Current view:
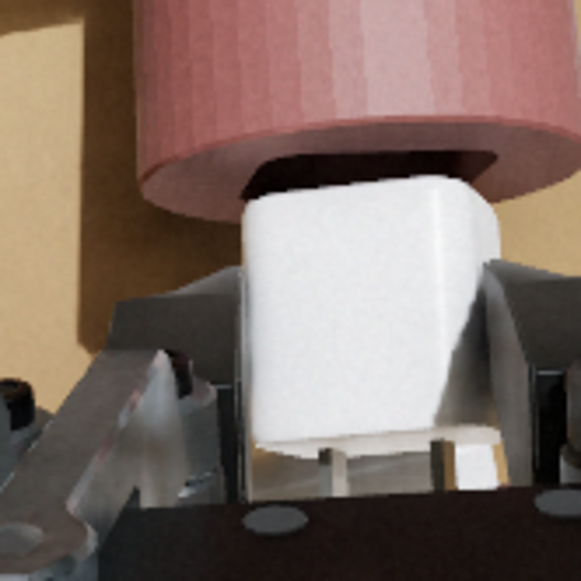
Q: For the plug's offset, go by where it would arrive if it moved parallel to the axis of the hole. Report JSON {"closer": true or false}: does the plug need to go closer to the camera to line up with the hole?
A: {"closer": false}
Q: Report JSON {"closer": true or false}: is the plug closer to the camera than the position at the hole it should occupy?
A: {"closer": true}
